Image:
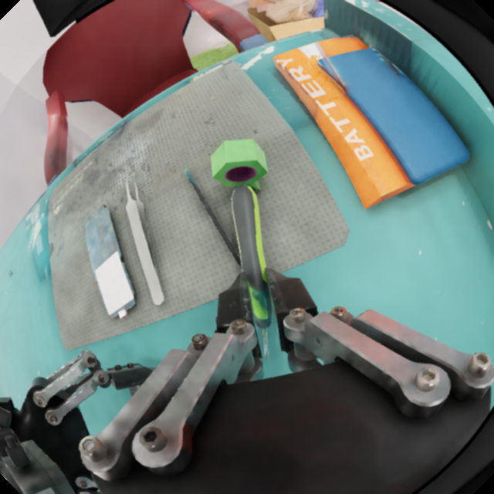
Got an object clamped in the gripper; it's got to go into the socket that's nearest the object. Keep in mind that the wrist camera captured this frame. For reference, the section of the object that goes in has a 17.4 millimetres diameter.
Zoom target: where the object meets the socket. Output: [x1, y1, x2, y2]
[150, 130, 300, 280]
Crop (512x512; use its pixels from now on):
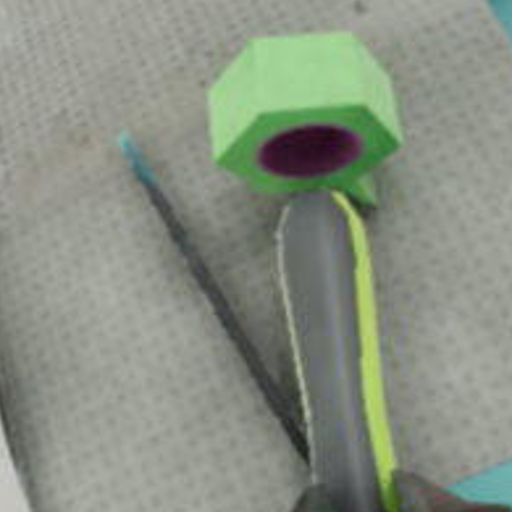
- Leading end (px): (315, 199)
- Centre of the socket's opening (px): (309, 152)
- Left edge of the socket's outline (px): (260, 159)
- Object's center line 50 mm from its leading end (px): (351, 443)
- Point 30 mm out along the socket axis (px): (328, 289)
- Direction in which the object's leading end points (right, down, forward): [-0.14, -0.97, 0.20]
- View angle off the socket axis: 60.0 deg
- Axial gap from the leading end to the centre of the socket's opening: 9 mm
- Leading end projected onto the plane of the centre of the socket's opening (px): (310, 161)
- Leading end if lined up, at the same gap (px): (315, 191)

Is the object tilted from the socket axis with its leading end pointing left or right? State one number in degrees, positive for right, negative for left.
-0.5

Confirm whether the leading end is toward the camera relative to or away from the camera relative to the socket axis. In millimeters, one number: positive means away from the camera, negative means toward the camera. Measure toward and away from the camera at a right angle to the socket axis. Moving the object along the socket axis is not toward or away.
4
